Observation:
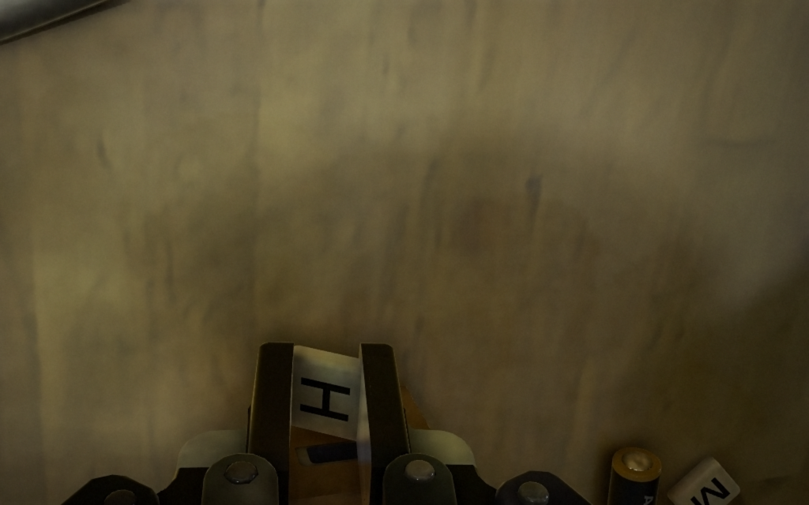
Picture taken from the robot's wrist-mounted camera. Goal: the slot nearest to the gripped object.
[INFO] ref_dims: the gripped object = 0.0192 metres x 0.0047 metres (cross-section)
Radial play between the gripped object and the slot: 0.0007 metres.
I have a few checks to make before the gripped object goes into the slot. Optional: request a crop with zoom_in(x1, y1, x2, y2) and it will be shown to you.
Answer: zoom_in(170, 265, 410, 505)
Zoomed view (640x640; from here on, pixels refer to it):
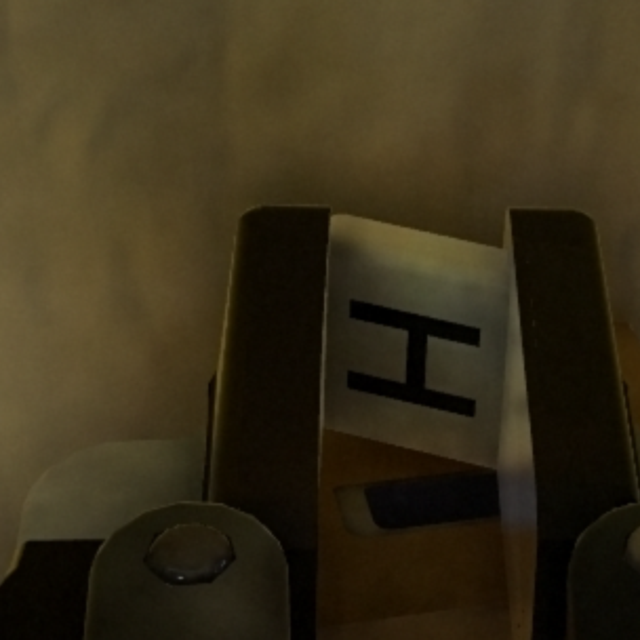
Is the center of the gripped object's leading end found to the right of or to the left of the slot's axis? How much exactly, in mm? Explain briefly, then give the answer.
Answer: Leading end at [415, 437], slot at [487, 495]
Gap along the axis ≈ 5.5 mm
Pushed straight in, it lands at [412, 491]
Its miss has a component of 74.8 px to the left
Scale that way ≈ 11.69 px/mm
Offset = 74.8 / 11.69 = 6.4 mm
=> 6.4 mm left
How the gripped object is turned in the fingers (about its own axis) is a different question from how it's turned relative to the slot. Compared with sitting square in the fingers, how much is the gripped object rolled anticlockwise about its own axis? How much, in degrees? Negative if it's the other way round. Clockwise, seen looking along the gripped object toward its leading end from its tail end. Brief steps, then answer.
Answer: Across its leading end, its midline runs from [310, 412] to [522, 463]
Square in the fingers, that would run from [301, 437] to [527, 437]
So it's rolled about 21° clockwise
=> -21
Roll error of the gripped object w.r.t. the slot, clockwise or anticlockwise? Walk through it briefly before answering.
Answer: Across its leading end, its midline runs from [310, 412] to [522, 463]
Matched to the slot, that would run from [303, 451] to [523, 424]
So it's rolled about 32° clockwise
=> Clockwise
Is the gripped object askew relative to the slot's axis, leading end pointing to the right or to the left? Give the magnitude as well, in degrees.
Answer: 0°
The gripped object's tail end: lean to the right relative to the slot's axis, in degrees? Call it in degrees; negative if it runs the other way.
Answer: 0
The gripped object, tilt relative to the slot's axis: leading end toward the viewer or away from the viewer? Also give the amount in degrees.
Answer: 4° away
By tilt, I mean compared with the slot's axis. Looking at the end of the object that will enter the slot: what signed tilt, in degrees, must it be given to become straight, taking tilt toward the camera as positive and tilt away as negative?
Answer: 4°
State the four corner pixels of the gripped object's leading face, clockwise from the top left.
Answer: [320, 396], [530, 446], [514, 480], [299, 428]
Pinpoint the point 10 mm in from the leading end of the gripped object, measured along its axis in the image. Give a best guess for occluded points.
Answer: [420, 340]
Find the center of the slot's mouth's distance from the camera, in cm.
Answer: 19.2 cm
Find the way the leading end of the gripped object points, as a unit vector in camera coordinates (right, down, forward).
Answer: [-0.09, 0.90, 0.43]
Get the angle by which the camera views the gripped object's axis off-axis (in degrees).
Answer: 52
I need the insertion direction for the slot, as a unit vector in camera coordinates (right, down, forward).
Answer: [-0.08, 0.93, 0.37]
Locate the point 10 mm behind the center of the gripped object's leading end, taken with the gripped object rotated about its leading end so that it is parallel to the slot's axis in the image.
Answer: [420, 335]
